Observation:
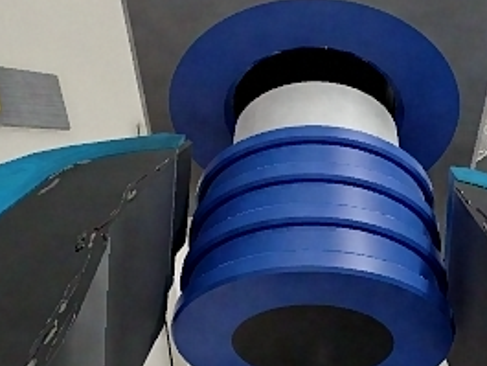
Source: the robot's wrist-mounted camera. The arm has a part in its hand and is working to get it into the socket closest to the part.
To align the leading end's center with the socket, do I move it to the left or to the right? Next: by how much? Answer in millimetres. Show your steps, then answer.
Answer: Leading end at (315, 135), socket at (313, 116)
Gap along the axis ≈ 2.7 mm
Pushed straight in, it lands at (316, 125)
Its miss has a component of 2.7 px to the right
Scale that way ≈ 4.95 px/mm
Offset = 2.7 / 4.95 = 0.5 mm
=> left, 0.5 mm

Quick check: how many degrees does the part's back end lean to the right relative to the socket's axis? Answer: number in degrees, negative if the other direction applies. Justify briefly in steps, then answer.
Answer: Leading end at (315, 135)
30 mm back along its center line: (313, 284)
If it were straight, that would be at (312, 279)
The difference has a component of 1.1 px to the right
At about 6.29 px/mm, that's 1.1 / 6.29 = 0.2 mm
Its back end leans asin(0.2 / 30) = 0° that way
=> 0

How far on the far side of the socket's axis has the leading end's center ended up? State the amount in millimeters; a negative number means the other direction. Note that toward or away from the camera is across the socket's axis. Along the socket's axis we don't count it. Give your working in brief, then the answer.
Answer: Leading end at (315, 135), socket at (313, 116)
Gap along the axis ≈ 2.7 mm
Pushed straight in, it lands at (316, 125)
Its miss has a component of 9.2 px further from the camera
Scale that way ≈ 3.53 px/mm
Offset = 9.2 / 3.53 = 2.6 mm
=> 2.6

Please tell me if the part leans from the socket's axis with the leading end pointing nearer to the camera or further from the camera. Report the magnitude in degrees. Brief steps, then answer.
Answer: If it were straight, the part would be seen about 47° from end-on
It's seen about 50° from end-on
Its back end leans 50 - 47 = 3° further from the camera, so its leading end points nearer to the camera
=> nearer, 3 degrees
